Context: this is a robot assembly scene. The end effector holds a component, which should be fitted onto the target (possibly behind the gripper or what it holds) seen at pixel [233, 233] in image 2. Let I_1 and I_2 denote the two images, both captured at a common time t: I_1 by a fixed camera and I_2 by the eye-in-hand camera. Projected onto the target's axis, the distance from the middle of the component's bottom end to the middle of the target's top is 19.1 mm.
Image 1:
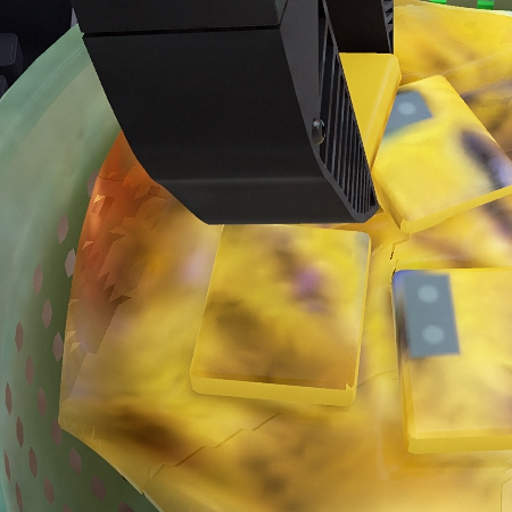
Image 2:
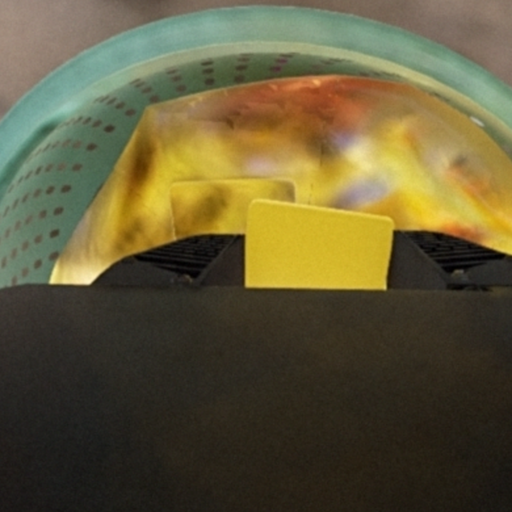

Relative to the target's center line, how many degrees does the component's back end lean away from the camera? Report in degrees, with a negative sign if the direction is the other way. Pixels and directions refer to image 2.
-14

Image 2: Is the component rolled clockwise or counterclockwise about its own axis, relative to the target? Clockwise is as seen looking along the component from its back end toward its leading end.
Clockwise

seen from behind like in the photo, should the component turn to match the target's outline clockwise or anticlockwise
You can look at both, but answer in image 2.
anticlockwise

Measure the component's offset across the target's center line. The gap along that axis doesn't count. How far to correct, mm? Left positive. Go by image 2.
26 mm

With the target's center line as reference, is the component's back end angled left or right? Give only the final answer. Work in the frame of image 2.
Left
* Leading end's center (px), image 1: (308, 141)
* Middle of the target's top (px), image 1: (285, 298)
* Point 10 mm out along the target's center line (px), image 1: (284, 269)
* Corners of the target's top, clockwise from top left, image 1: (223, 216), (372, 230), (355, 392), (187, 377)
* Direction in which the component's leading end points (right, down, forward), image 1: [0.17, 0.63, 0.76]
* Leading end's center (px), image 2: (315, 262)
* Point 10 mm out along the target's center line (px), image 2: (229, 246)
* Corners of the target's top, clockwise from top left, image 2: (166, 188), (294, 183), (299, 276), (179, 279)
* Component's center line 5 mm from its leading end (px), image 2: (314, 266)
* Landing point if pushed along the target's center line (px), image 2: (316, 235)
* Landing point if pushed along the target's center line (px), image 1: (308, 202)

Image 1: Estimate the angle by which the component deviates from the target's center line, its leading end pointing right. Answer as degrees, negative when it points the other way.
15

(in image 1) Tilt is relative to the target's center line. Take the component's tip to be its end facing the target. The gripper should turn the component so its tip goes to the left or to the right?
So the tip goes to the left.
